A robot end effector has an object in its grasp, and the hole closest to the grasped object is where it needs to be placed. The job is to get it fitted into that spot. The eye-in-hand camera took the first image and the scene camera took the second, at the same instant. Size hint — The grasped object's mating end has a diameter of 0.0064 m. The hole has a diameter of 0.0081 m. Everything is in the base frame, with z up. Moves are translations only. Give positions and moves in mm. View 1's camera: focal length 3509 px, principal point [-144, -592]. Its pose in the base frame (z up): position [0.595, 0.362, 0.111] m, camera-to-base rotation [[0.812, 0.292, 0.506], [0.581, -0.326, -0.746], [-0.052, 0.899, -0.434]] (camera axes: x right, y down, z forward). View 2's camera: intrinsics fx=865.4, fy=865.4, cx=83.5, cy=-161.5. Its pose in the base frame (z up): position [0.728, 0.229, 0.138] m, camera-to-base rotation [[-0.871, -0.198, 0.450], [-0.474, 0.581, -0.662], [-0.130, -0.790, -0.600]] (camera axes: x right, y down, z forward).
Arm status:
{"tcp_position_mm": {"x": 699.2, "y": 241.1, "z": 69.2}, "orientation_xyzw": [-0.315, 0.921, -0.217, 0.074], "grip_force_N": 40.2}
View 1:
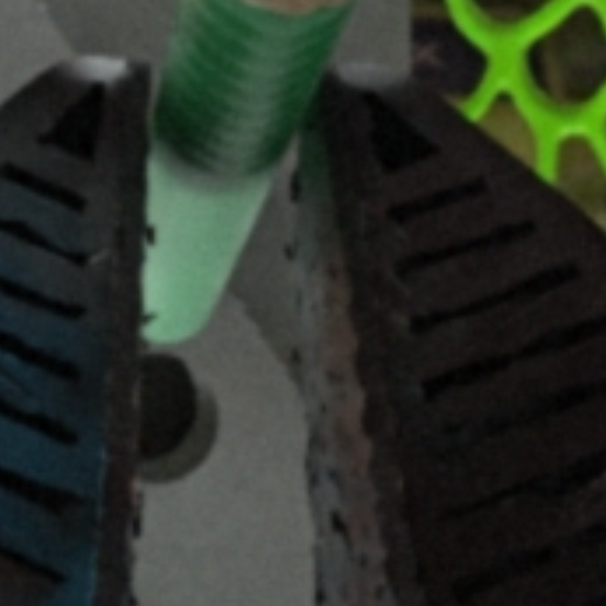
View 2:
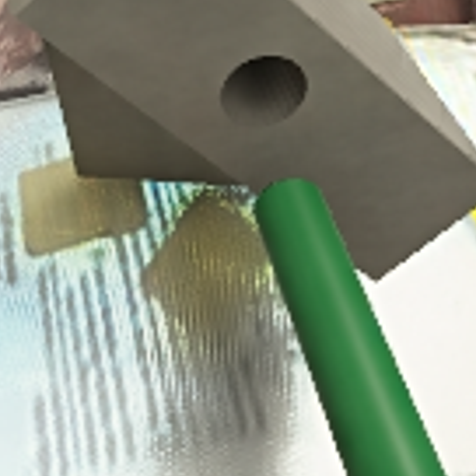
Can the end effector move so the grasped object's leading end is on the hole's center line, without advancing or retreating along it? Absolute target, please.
{"x": 700.1, "y": 239.6, "z": 77.0}
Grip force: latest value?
40.2 N
